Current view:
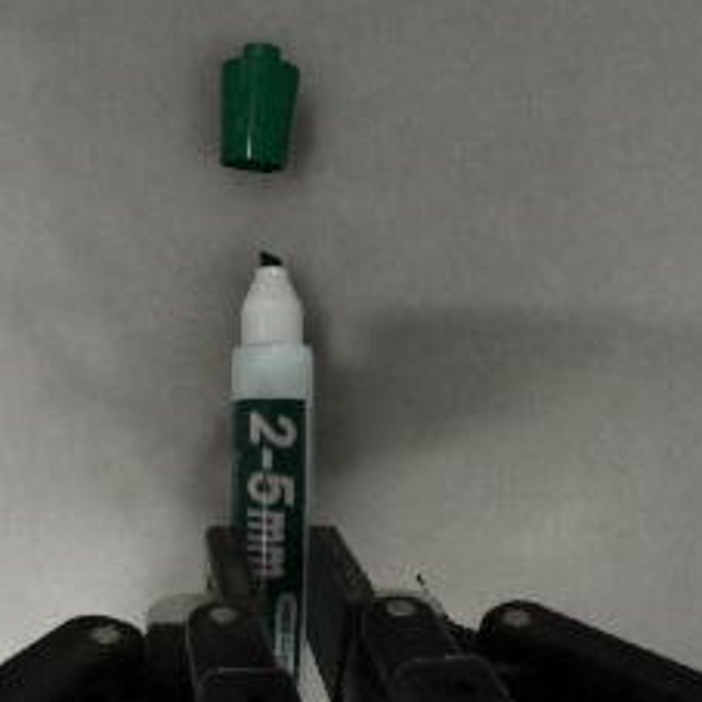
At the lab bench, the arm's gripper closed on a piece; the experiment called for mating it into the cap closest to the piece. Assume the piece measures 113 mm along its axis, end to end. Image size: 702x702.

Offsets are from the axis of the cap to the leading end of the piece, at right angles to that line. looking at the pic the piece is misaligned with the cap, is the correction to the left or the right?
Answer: to the left

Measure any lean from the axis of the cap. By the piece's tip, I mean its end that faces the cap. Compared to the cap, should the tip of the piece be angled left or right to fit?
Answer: Right.

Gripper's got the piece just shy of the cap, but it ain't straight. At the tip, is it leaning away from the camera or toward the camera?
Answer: Away

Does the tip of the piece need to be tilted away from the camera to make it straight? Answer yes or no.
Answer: no
